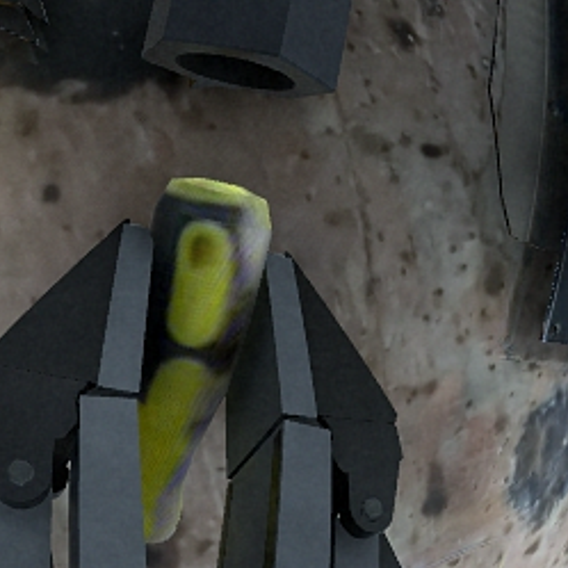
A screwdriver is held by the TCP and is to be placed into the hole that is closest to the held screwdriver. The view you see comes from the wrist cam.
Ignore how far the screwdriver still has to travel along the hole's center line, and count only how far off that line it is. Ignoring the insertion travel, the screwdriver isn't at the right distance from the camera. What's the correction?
Move it farther from the camera.
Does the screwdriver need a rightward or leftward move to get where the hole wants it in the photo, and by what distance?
Leftward, 1.8 mm
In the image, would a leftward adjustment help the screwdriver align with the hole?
Yes
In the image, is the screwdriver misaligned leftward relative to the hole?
No
